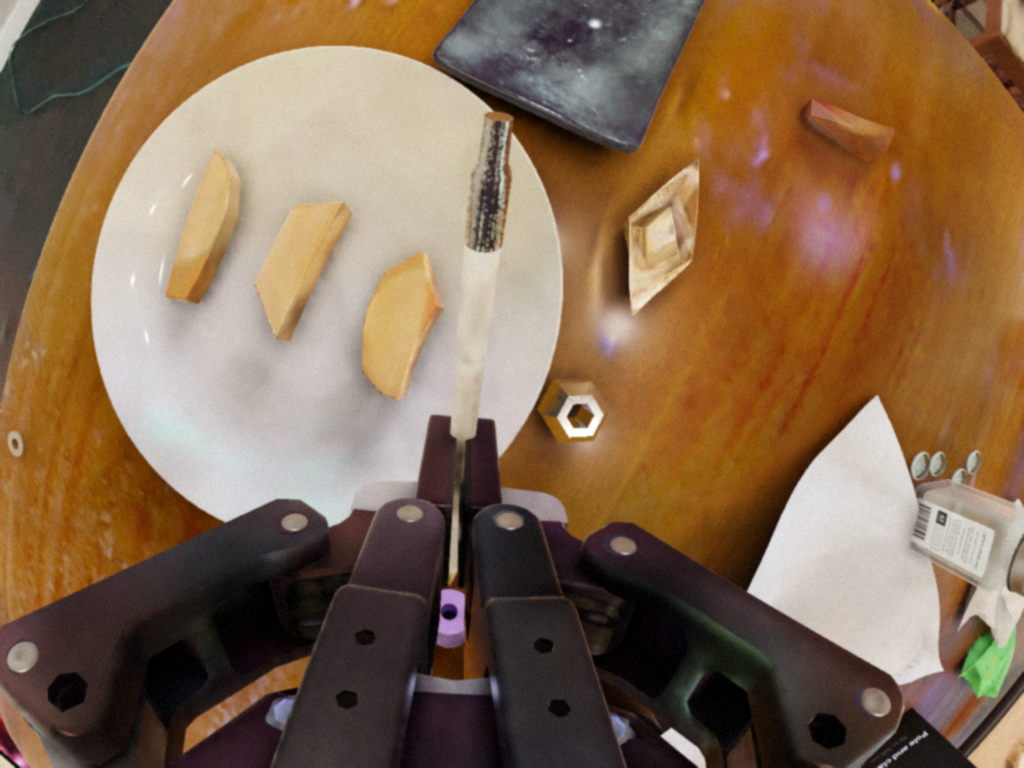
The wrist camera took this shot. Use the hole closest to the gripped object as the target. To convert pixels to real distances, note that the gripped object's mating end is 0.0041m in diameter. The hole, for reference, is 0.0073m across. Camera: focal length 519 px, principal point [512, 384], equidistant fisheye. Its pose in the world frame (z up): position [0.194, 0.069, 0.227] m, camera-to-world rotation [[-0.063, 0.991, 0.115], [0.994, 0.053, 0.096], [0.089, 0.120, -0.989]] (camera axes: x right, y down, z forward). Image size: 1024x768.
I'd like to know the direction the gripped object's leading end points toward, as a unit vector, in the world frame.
[0.74, -0.03, -0.67]

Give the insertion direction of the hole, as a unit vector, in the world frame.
[0.70, 0.00, -0.72]

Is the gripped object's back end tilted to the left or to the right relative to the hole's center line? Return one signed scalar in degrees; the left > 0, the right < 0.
-1

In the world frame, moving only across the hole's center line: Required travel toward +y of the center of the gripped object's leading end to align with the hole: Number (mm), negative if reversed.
-0.1

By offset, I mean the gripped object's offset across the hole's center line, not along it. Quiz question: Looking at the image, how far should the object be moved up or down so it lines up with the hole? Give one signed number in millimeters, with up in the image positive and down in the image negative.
-6.8 mm

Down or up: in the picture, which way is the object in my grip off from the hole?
up

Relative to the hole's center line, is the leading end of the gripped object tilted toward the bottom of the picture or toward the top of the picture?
Down

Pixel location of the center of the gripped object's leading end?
[449, 584]

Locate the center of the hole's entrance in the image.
[449, 611]

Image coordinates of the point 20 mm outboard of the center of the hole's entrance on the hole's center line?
[448, 601]

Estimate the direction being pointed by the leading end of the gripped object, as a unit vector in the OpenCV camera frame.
[-0.13, 0.66, 0.74]

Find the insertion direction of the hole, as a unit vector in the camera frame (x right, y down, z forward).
[-0.11, 0.61, 0.79]

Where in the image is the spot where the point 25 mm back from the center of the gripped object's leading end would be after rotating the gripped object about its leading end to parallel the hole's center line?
[449, 566]

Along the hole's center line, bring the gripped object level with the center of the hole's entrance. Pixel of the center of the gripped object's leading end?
[449, 596]

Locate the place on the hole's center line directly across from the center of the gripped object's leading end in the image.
[448, 601]
